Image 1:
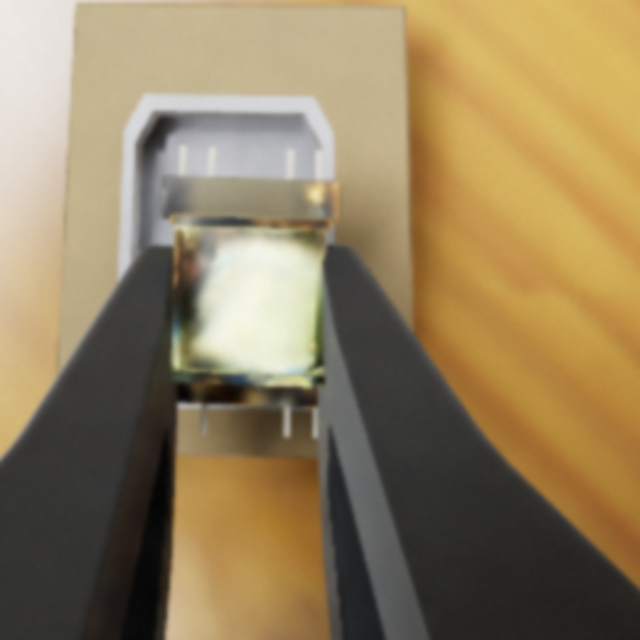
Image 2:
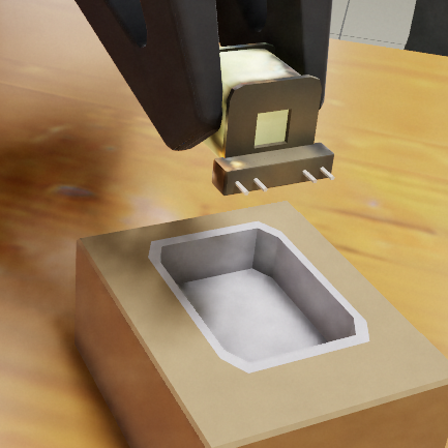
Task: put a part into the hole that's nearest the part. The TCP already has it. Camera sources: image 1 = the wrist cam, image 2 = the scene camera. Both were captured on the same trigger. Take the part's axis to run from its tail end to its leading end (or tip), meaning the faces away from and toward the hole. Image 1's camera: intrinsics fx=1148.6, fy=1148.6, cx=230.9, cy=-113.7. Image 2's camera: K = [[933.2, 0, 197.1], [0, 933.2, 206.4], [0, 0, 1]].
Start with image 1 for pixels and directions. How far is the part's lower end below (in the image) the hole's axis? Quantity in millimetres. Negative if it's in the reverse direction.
2.9

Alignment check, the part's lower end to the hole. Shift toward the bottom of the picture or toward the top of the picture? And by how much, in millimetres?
up, 2.9 mm

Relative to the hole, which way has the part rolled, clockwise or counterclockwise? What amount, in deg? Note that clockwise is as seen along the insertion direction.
clockwise, 1 deg

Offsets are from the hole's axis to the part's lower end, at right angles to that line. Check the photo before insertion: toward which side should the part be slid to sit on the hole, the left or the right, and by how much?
The left, 2.6 mm

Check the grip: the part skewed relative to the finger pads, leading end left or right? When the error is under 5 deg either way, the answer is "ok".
ok

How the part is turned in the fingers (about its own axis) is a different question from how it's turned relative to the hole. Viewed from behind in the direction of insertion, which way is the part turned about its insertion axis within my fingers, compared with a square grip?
Clockwise

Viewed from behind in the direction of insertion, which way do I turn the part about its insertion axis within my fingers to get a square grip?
Anticlockwise
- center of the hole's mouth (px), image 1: x=226, y=246
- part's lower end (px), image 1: x=248, y=285
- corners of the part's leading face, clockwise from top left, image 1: x=165, y=146, x=338, y=151, x=336, y=433, x=153, y=427
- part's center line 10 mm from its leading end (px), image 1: x=248, y=295
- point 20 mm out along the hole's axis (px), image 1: x=221, y=253
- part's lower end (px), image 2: x=245, y=155
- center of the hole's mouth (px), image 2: x=253, y=288
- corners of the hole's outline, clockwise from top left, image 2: x=150, y=248, x=267, y=225, x=367, y=332, x=236, y=366
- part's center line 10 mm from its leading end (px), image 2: x=252, y=91
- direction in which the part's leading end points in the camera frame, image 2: [-0.07, 0.86, 0.51]
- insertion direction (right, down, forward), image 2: [-0.08, 0.85, 0.52]
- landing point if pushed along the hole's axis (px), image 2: x=230, y=281
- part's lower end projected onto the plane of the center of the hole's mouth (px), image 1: x=249, y=272

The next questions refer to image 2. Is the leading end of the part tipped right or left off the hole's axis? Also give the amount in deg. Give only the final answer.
right, 1 deg

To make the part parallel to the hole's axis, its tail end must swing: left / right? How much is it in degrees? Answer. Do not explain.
right, 1 deg
